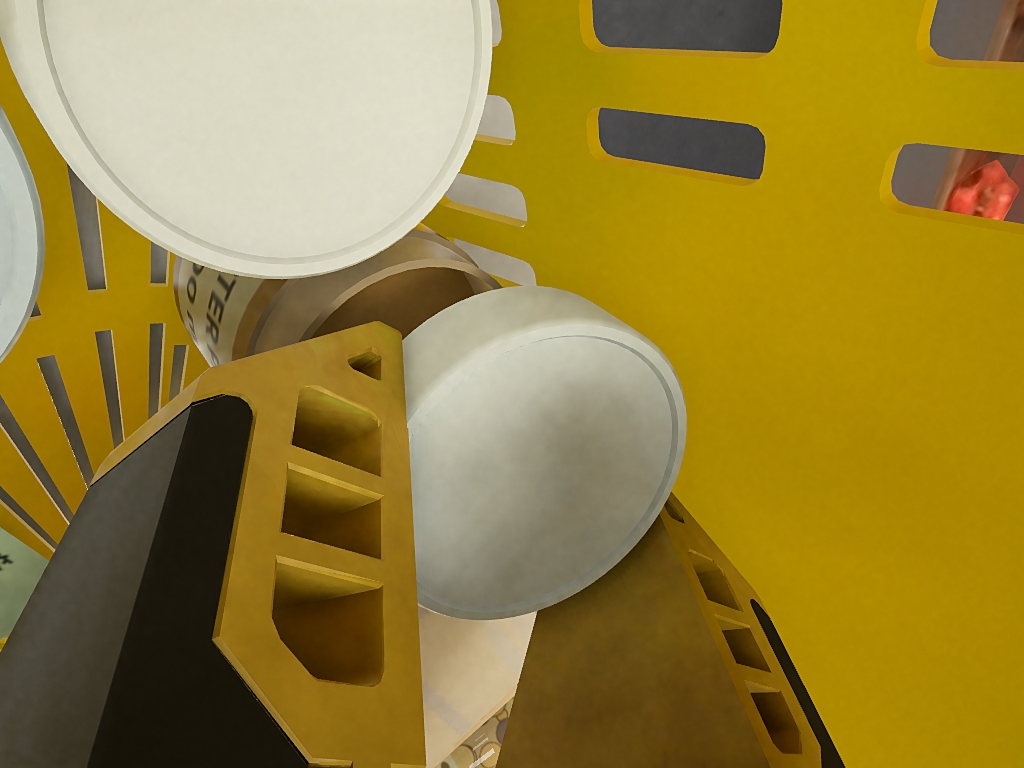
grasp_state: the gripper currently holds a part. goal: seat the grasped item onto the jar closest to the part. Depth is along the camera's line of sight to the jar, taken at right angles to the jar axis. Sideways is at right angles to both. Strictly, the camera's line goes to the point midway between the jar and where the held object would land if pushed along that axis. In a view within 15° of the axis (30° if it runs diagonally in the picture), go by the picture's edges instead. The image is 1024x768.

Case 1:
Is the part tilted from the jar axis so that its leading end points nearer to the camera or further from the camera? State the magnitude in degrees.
further, 12 degrees

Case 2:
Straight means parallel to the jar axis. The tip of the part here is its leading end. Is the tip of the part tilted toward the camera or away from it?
away

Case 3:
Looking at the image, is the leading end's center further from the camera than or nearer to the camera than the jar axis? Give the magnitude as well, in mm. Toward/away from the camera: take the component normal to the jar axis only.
further, 9 mm

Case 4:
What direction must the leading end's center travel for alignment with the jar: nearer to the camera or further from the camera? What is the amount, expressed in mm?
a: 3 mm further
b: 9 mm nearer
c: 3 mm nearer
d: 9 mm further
b

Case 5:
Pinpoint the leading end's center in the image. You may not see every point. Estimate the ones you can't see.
[505, 437]

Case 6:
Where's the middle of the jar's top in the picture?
[412, 390]

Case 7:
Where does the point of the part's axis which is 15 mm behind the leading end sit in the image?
[545, 485]

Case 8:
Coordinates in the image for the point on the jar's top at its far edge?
[478, 449]

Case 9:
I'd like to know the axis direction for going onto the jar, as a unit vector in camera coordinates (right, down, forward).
[-0.60, -0.47, 0.65]

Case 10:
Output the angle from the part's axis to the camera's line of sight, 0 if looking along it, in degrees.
40 degrees

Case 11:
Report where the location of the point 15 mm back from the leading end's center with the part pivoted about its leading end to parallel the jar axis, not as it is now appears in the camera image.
[561, 487]

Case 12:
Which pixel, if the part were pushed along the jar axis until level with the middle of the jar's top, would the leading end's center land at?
[458, 395]
